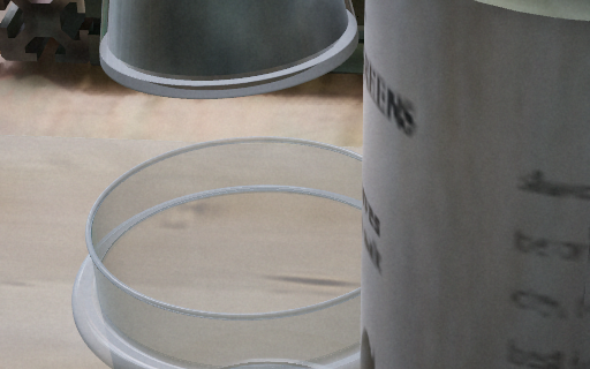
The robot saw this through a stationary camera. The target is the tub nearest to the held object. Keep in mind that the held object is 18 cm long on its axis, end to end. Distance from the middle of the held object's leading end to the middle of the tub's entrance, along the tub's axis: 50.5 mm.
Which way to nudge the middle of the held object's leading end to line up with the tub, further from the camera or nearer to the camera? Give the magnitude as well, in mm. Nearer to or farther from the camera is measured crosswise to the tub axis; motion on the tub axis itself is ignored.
further, 3 mm
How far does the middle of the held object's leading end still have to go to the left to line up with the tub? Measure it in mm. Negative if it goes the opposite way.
-4
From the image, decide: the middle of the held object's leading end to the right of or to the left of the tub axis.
left
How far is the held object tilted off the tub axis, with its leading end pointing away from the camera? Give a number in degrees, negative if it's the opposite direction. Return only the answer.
-4.9
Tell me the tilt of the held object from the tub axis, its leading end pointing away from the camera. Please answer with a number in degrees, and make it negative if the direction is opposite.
-4.9
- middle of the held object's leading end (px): [229, 48]
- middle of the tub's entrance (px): [253, 219]
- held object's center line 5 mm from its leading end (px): [227, 29]
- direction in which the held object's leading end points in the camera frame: [0.08, 0.90, 0.44]
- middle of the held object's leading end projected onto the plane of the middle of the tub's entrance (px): [238, 226]
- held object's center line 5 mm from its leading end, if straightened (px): [228, 29]
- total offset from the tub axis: 5 mm
